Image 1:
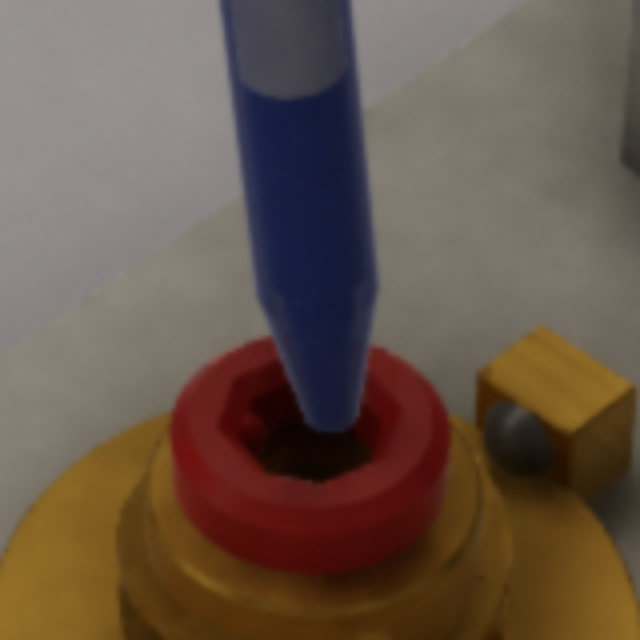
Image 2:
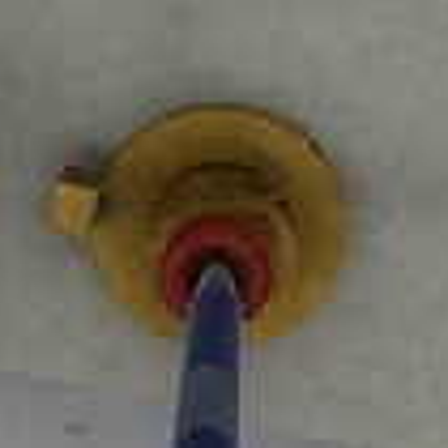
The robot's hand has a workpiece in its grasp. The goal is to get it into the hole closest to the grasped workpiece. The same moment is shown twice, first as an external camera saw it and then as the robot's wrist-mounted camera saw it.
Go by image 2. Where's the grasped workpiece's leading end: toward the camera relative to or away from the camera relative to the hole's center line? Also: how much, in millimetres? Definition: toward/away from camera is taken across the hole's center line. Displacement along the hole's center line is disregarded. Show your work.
Image 2: leading end at [217, 272], hole at [214, 280]
Image 1: leading end at [332, 416], hole at [309, 417]
Let g be the gap along the axis, d the offset away from image 2's camera, and s the offset to the right in image 2
s ≈ 0.4 mm
In image 2 it looks -1.1 mm out along the axis: 0.42 g + 0.91 d = -1.1
In image 1 it looks 0.1 mm out along the axis: 0.7 g + 0.41 d - 0.58 s = 0.1
Solving: g = 1.6 mm, d = -2.0 mm
Answer: toward, 2.0 mm
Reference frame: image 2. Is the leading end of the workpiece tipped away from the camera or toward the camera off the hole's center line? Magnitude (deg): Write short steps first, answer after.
Leading end at [217, 272]
30 mm back along its center line: [208, 396]
If it were straight, that would be at [209, 374]
The difference has a component of 23.1 px away from the camera
At about 7.33 px/mm, that's 23.1 / 7.33 = 3.2 mm
Its rear end leans asin(3.2 / 30) = 6° that way, so its leading end points toward the camera
Answer: toward, 6 deg
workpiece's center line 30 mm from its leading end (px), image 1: [289, 37]
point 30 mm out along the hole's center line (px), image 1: [311, 58]
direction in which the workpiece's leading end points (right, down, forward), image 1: [0.14, 0.82, 0.55]
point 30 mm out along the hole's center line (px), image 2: [205, 381]
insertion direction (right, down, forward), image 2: [-0.01, -0.22, 0.97]
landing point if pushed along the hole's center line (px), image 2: [218, 268]
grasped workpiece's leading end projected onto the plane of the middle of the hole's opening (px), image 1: [331, 434]
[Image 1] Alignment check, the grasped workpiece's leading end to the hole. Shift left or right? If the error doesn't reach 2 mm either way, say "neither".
neither
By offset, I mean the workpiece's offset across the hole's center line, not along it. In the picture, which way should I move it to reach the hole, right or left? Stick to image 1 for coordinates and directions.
left
